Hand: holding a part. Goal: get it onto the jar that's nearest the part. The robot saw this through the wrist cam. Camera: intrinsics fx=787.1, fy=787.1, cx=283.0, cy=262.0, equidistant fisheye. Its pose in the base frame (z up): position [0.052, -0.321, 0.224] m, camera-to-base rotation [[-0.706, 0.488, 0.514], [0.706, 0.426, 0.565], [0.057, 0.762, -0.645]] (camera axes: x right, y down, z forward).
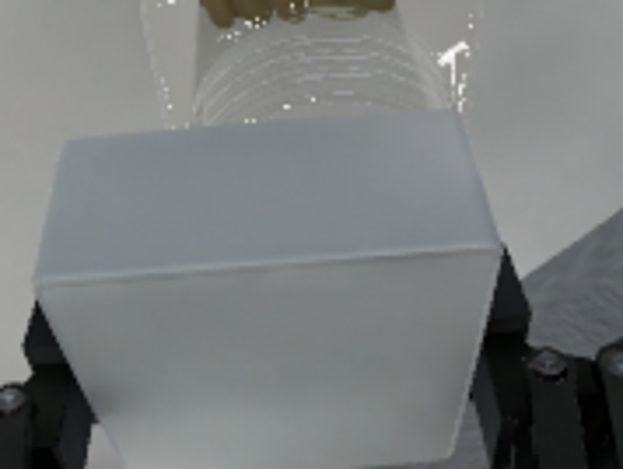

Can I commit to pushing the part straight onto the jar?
No. Shift the part 10 mm to the right and 6 mm nearer to the camera. Then push it straight on.
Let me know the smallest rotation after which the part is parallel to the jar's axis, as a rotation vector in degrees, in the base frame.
[0, 0, 0]
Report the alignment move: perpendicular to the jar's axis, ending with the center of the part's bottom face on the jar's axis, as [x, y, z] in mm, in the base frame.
[-12.2, 1.8, 0.0]
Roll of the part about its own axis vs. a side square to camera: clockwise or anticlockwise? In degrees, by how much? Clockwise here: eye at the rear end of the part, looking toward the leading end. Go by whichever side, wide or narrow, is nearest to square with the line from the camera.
anticlockwise, 2.2°
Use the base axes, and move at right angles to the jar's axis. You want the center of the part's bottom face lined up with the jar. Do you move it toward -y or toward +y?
+y
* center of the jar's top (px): [333, 207]
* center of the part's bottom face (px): [272, 255]
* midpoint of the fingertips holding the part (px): [277, 312]
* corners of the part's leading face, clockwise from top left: [56, 139], [463, 106], [431, 340], [136, 362]
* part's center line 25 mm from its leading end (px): [279, 387]
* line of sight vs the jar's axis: 46.2°
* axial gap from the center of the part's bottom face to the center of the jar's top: 3 mm
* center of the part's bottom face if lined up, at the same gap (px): [335, 222]
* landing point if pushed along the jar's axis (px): [271, 240]
